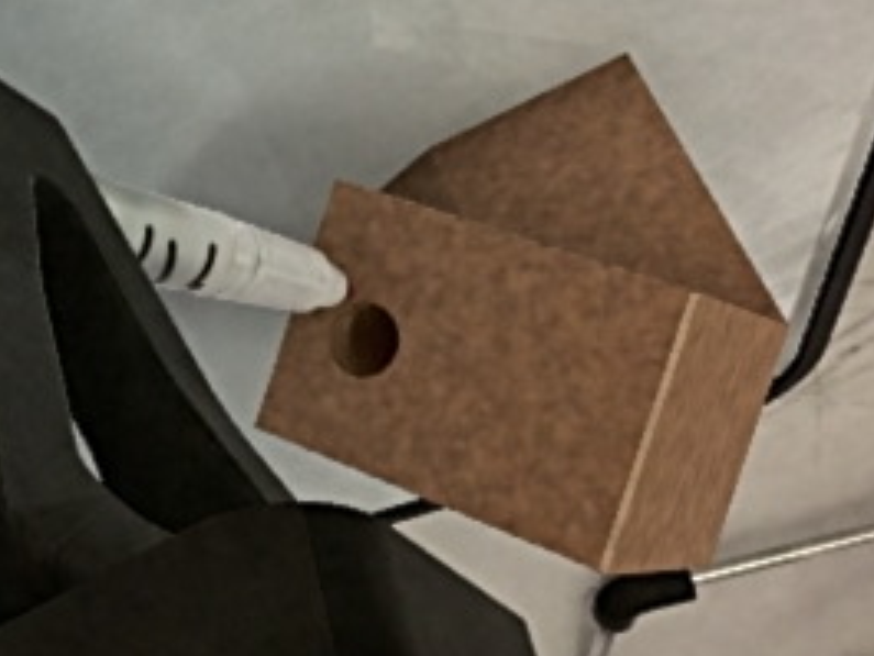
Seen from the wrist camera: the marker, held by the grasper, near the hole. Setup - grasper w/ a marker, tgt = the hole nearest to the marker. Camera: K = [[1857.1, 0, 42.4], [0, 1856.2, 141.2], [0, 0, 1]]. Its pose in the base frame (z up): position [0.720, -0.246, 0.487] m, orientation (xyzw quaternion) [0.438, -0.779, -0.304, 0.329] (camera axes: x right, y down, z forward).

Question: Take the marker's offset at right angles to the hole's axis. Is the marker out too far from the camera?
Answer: Yes

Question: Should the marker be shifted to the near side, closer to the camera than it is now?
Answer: Yes

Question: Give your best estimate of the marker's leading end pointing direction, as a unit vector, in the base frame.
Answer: [-0.94, -0.25, -0.22]

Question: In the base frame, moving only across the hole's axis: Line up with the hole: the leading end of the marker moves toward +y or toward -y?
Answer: +y

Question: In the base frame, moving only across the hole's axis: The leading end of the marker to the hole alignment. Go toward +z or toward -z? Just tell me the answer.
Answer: +z

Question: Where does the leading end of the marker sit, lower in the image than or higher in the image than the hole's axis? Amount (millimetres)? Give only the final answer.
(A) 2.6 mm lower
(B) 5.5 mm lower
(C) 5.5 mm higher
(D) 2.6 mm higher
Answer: C

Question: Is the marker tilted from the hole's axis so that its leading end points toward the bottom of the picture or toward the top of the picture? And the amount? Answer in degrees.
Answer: down, 1°

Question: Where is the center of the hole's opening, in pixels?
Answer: [363, 339]

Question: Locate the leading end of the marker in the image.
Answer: [350, 292]

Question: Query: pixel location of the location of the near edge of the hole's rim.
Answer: [398, 347]

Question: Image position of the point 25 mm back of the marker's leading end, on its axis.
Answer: [262, 268]

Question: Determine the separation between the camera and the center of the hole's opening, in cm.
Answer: 23.9 cm

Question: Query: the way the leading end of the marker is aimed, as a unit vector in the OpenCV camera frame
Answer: [0.54, 0.18, 0.82]

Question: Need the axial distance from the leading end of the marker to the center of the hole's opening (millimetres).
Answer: 0.8 mm

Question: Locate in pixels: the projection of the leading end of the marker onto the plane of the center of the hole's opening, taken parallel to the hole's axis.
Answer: [353, 292]

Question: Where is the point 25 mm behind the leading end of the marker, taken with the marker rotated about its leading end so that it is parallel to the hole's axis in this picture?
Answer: [259, 270]
